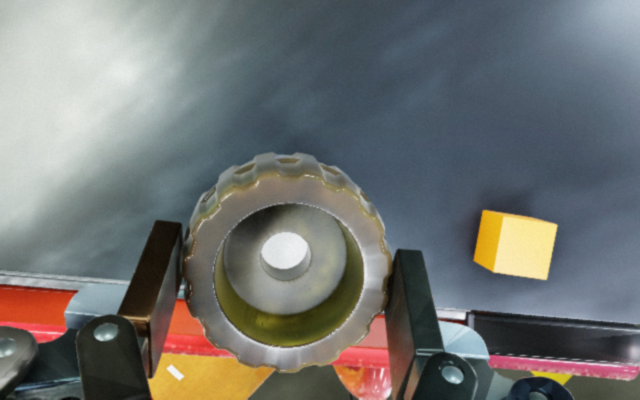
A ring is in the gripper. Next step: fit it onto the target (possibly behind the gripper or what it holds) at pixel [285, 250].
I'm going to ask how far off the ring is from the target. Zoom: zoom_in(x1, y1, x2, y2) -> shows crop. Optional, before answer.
zoom_in(100, 90, 400, 390)
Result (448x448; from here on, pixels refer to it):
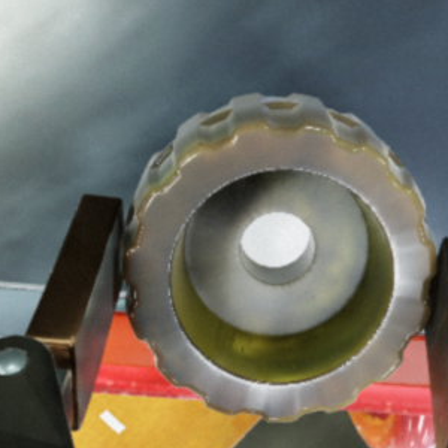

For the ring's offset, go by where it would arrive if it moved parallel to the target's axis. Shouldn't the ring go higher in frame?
No

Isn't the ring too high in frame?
Yes

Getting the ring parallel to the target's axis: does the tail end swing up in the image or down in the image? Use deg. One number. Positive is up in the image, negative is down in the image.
4

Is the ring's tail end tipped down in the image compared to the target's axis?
yes
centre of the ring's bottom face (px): (274, 232)
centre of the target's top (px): (276, 239)
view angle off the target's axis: 12 degrees
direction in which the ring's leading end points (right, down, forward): [-0.11, -0.19, 0.97]

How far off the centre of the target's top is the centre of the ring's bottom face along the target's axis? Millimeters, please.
Unclear when looking along the axis: roughly 0 to 19 mm. A side view would help.
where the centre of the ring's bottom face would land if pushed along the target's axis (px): (273, 229)
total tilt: 4 degrees
